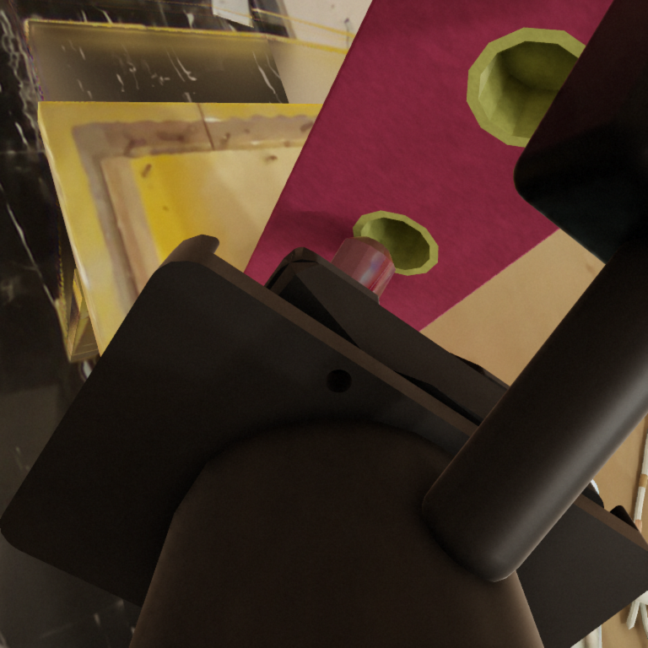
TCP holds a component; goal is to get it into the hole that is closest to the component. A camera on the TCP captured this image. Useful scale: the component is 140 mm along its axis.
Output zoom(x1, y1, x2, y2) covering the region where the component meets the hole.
zoom(320, 190, 480, 350)
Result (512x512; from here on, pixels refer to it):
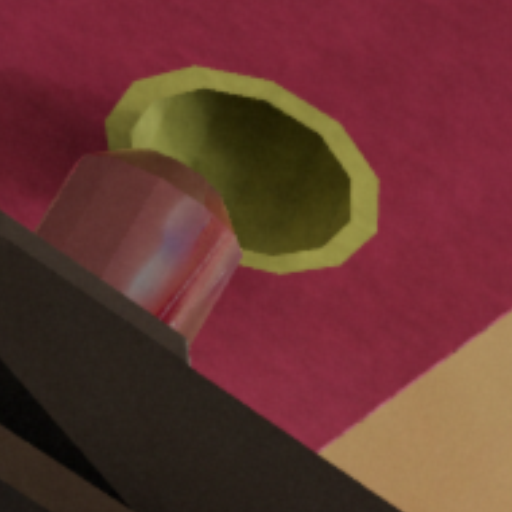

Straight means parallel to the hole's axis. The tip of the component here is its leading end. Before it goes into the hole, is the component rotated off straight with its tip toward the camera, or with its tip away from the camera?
It's rotated with its tip toward the camera.

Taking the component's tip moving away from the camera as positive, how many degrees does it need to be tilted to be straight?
20°

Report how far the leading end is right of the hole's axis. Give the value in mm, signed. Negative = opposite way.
-6.0

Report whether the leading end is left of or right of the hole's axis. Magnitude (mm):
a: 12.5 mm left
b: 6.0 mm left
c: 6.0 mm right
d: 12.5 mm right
b

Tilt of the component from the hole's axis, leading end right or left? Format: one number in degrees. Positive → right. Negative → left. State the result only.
5

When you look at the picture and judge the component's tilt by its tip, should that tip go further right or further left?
The tip should go further left.

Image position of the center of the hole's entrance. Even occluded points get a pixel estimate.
[239, 175]

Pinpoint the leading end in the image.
[176, 179]

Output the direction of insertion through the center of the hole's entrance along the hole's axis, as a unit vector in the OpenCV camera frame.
[0.40, -0.79, 0.48]

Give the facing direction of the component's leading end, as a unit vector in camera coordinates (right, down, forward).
[0.51, -0.85, 0.15]

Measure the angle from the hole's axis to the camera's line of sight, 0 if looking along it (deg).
52 degrees

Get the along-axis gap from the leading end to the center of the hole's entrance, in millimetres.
4.5 mm

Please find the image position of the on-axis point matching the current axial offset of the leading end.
[225, 205]
